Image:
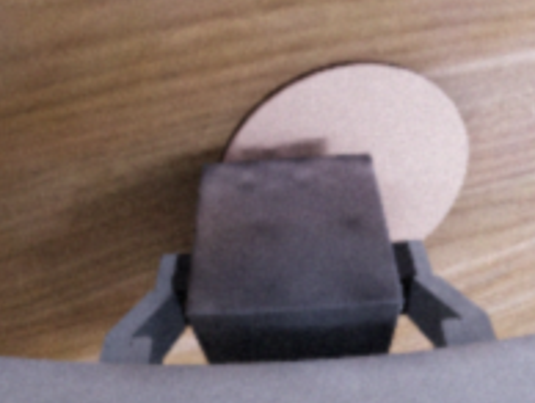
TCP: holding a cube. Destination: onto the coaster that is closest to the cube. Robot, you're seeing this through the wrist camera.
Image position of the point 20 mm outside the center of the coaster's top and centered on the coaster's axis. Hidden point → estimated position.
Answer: (367, 225)
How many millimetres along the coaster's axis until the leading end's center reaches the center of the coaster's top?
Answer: 8.4 mm
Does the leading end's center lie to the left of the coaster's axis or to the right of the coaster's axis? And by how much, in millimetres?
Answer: 23.1 mm left
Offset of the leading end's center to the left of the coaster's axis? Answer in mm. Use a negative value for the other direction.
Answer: 23.1
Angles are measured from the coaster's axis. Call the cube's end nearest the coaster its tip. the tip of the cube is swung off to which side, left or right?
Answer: right
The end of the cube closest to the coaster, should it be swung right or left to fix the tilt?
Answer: It should be swung left.
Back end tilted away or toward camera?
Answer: away
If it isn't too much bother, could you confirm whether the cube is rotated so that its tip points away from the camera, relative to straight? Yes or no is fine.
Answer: No
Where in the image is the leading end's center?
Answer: (290, 215)
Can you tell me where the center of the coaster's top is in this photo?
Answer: (350, 189)
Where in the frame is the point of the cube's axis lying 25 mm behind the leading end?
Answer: (293, 275)
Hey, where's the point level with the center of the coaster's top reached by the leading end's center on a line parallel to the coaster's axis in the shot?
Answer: (285, 200)
